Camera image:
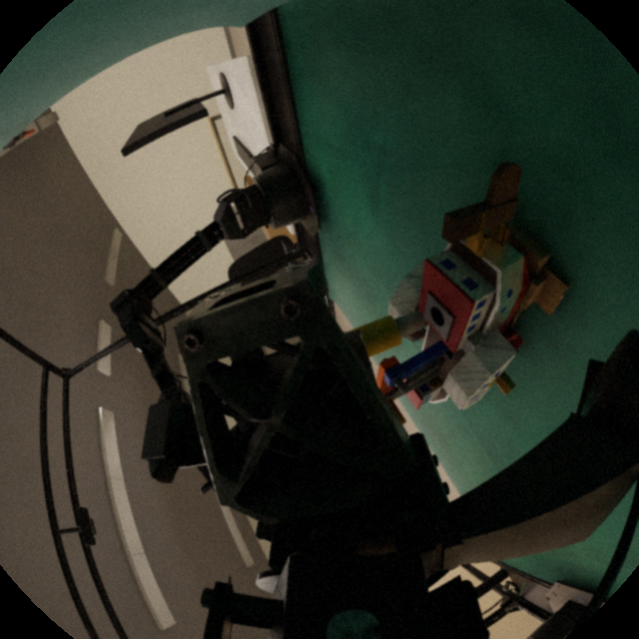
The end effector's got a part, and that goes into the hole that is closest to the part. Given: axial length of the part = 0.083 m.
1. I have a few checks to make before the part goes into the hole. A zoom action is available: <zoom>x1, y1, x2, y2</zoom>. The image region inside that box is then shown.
<zoom>370, 260, 480, 370</zoom>
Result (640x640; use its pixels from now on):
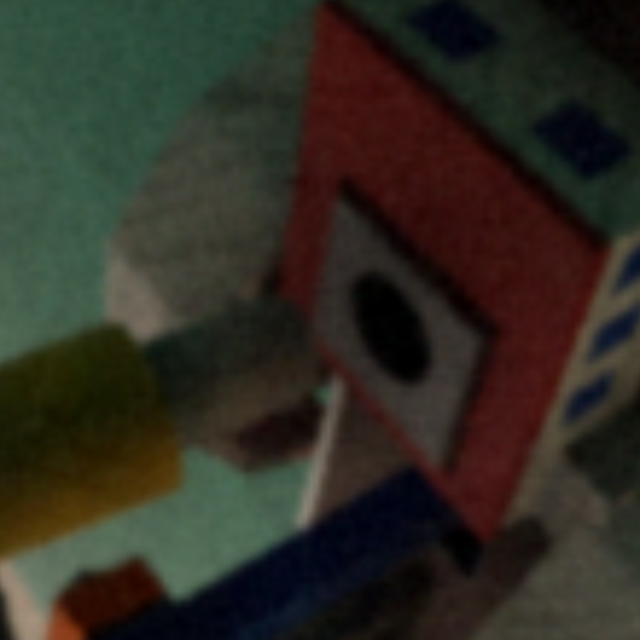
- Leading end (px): [298, 341]
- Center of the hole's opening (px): [389, 328]
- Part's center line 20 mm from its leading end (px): [152, 401]
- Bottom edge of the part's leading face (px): [319, 389]
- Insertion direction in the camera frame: [0.89, -0.43, 0.14]
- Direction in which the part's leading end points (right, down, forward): [0.93, -0.36, -0.02]
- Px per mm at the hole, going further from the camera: 4.2
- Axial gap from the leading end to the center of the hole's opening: 0.007 m
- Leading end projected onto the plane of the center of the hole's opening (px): [340, 318]
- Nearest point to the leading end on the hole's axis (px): [347, 352]

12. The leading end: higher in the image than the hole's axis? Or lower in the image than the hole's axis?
Higher

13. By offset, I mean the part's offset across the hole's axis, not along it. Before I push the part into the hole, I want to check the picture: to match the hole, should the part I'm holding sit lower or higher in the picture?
lower

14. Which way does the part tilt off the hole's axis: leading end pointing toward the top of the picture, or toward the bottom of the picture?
Down

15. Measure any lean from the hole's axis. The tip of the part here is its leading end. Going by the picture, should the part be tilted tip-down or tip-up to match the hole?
tip-up

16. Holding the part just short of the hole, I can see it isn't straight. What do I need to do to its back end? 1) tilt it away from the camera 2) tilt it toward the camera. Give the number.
2

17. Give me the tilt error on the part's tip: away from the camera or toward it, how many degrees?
Toward the camera, 8.0°

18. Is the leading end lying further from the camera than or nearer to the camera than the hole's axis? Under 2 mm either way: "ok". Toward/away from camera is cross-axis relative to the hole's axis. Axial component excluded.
Further
